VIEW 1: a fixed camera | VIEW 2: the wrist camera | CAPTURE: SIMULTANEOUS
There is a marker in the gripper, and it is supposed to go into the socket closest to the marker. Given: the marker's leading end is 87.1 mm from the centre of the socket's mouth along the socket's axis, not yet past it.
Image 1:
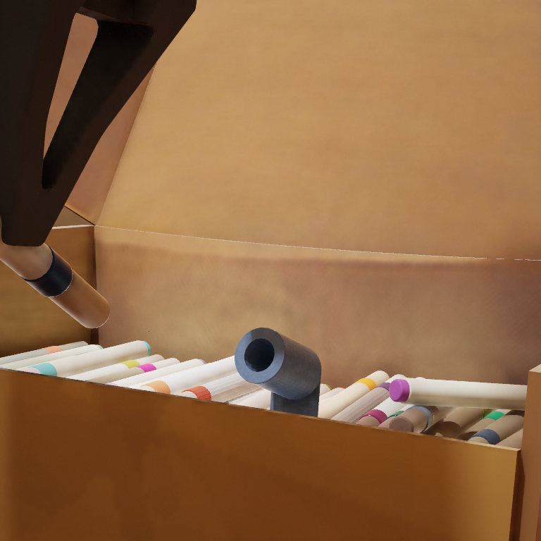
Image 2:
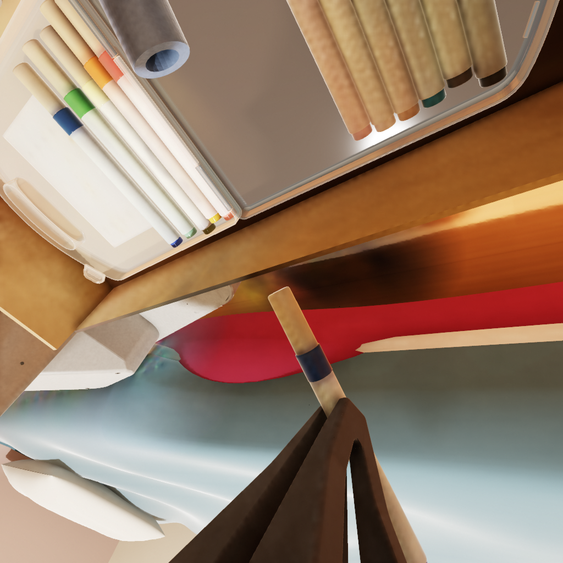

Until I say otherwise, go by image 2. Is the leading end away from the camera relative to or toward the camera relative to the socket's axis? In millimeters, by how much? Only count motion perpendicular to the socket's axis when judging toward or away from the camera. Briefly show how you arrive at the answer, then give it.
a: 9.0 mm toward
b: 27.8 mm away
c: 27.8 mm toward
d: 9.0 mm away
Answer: Image 2: leading end at (277, 291), socket at (162, 61)
Image 1: leading end at (95, 313), socket at (259, 355)
Let g be the gap along the axis, d the offset away from image 2's camera, and s the offset to the right in image 2
s ≈ 1.8 mm
In image 2 it looks 82.6 mm out along the axis: 0.9 g + 0.43 d = 82.6
In image 1 it looks 9.0 mm across the axis (down is positive): 0.92 d + 0.39 s = 9.0
Solving: g = 87.5 mm, d = 9.0 mm
Final answer: d
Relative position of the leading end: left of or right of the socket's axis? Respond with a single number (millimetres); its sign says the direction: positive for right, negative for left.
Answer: 1.8
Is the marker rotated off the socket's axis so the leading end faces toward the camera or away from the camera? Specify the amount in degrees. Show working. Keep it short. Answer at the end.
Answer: Leading end at (277, 291)
50 mm back along its center line: (333, 401)
If it were straight, that would be at (326, 393)
The difference has a component of 12.9 px toward the camera
At about 1.36 px/mm, that's 12.9 / 1.36 = 9.5 mm
Its rear end leans asin(9.5 / 50) = 11° that way, so its leading end points away from the camera
Final answer: 11° away
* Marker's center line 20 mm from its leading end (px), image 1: (64, 287)
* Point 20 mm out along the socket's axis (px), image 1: (230, 341)
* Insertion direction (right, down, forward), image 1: [0.47, 0.27, 0.84]
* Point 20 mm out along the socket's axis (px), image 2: (191, 121)
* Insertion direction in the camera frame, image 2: [-0.42, -0.89, -0.20]
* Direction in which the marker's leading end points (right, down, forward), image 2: [-0.45, -0.89, -0.01]
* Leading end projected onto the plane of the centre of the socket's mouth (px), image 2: (173, 71)
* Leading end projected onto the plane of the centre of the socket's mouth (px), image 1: (243, 377)
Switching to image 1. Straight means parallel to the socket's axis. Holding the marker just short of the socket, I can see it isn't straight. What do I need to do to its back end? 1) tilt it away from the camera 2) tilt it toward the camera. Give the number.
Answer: 1
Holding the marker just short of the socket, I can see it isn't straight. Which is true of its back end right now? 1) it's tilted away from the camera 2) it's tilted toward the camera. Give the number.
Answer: 2
